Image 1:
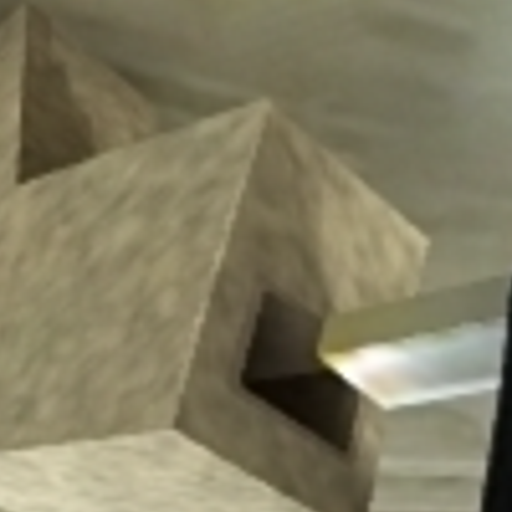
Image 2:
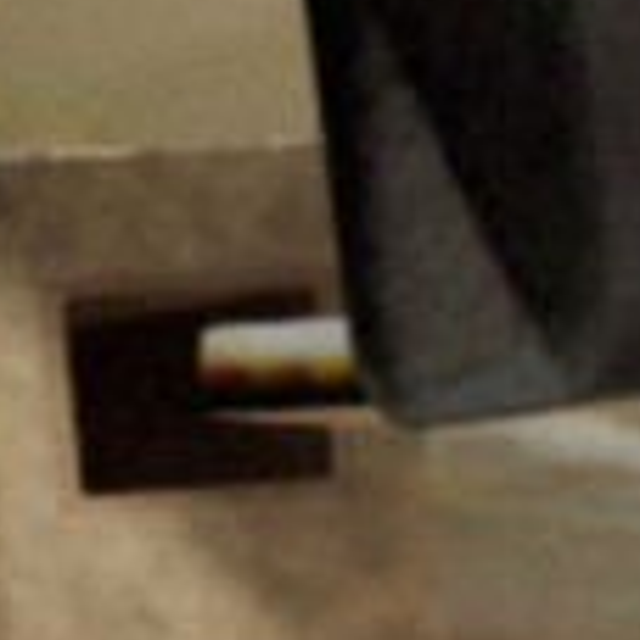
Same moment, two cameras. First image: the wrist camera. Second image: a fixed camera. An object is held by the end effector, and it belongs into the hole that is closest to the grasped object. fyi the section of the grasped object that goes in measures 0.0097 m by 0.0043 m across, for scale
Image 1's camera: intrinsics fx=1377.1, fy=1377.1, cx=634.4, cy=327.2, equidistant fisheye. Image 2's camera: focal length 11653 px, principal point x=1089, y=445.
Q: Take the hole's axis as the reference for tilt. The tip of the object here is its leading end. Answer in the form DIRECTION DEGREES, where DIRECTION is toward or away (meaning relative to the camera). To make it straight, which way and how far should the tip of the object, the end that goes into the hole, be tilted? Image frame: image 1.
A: away 3.1

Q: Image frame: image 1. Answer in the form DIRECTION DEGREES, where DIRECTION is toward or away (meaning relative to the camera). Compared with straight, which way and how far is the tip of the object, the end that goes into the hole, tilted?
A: toward 3.1

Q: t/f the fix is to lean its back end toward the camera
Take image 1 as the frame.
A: true

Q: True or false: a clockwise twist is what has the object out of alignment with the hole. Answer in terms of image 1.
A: True

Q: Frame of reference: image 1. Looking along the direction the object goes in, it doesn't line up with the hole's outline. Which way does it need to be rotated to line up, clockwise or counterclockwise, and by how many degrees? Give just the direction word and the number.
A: counterclockwise 6.3

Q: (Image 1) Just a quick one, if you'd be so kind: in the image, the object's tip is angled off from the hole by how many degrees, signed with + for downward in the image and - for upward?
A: +2.5°

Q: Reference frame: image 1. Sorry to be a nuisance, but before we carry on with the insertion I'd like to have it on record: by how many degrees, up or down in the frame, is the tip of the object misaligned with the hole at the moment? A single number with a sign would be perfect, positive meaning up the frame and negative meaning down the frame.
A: -2.5°

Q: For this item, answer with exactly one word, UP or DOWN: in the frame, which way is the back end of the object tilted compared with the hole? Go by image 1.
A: UP
